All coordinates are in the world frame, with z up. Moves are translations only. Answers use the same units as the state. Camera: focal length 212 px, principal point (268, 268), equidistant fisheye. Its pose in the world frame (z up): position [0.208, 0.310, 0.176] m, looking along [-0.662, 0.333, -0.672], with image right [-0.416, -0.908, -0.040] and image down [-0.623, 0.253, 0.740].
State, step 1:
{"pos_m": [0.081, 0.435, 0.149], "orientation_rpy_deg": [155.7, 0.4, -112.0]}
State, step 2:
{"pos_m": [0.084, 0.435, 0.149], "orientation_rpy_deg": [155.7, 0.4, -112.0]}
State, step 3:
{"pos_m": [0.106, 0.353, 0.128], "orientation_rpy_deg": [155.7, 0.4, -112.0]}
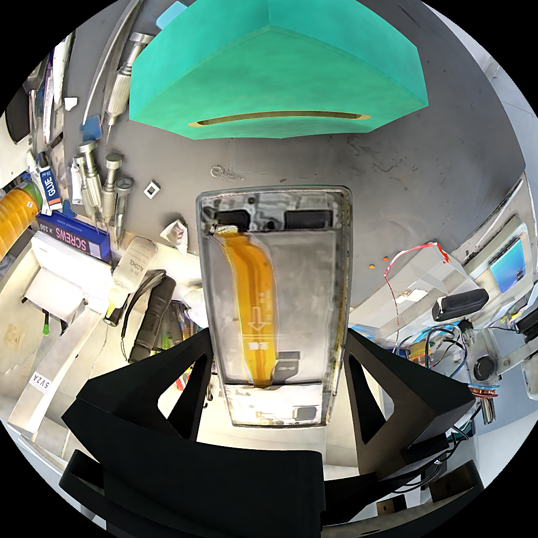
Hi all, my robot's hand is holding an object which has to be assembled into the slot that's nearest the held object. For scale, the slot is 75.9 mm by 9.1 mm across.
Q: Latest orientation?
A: [155.7, 0.4, -112.0]
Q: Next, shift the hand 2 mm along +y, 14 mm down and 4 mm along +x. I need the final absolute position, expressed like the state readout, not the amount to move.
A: [0.110, 0.355, 0.114]
